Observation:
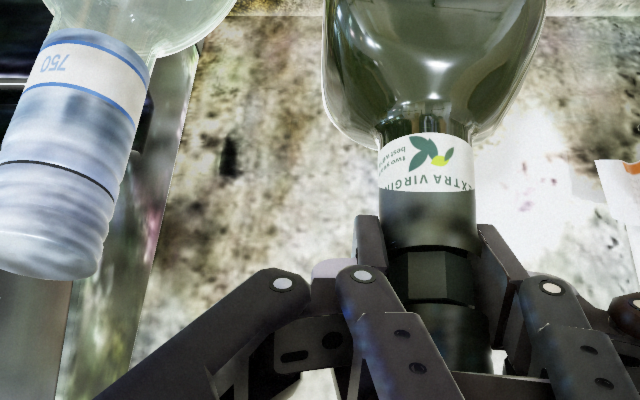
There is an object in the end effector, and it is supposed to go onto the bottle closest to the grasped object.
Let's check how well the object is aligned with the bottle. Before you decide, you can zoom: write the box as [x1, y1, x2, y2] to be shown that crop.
[370, 240, 530, 400]
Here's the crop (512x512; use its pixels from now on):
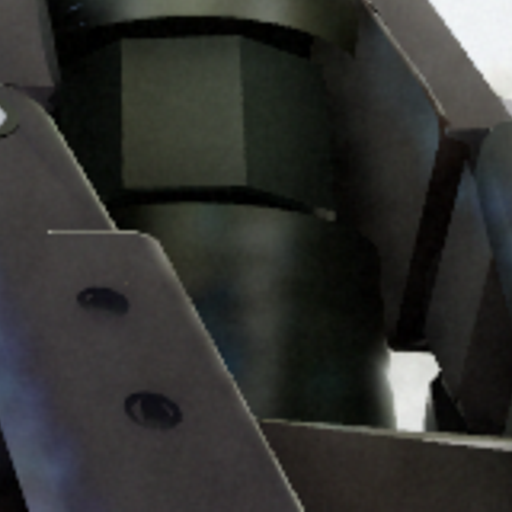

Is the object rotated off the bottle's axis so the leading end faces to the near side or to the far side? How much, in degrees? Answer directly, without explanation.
0 degrees

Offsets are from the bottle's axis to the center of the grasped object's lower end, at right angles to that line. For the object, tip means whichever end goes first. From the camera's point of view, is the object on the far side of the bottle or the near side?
The near side

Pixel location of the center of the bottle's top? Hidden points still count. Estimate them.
(192, 231)

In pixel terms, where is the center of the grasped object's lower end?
(191, 259)

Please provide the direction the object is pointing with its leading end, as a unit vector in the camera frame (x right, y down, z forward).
[0.06, -0.88, 0.48]

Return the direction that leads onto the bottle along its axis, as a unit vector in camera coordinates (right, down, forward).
[0.06, -0.88, 0.48]

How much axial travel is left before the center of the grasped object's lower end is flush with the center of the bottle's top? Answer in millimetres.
3 mm

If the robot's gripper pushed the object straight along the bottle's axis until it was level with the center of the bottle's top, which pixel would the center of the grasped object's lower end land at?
(190, 220)
